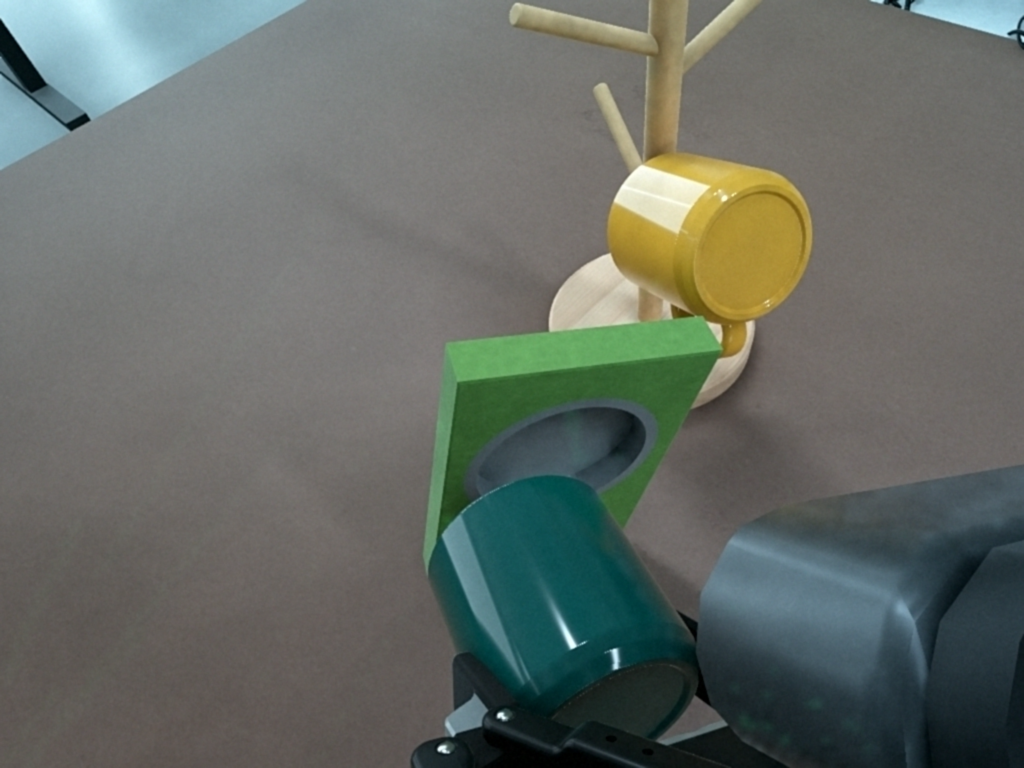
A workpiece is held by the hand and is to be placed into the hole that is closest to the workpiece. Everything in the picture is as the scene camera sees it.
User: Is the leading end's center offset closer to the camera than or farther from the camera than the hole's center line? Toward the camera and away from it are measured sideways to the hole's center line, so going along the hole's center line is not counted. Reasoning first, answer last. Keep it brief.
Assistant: Leading end at (518, 547), hole at (562, 462)
Gap along the axis ≈ 37.5 mm
Pushed straight in, it lands at (493, 465)
Its miss has a component of 19.8 px closer to the camera
Scale that way ≈ 1.18 px/mm
Offset = 19.8 / 1.18 = 16.8 mm
=> closer
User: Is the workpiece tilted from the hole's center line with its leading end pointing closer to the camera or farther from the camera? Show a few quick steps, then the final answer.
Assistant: If it were straight, the workpiece would be seen about 67° from end-on
It's seen about 53° from end-on
Its rear end leans 67 - 53 = 14° closer to the camera, so its leading end points farther from the camera
=> farther
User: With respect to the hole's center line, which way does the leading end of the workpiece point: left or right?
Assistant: left
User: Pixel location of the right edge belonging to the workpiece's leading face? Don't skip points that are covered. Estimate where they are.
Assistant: (602, 504)
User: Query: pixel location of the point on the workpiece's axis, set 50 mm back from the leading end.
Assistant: (577, 658)
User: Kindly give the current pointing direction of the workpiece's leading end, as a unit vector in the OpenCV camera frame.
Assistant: [-0.37, -0.55, 0.75]
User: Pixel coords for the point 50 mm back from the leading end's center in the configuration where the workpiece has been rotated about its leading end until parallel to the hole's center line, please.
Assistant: (559, 680)
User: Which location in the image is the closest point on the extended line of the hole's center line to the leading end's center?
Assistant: (591, 539)
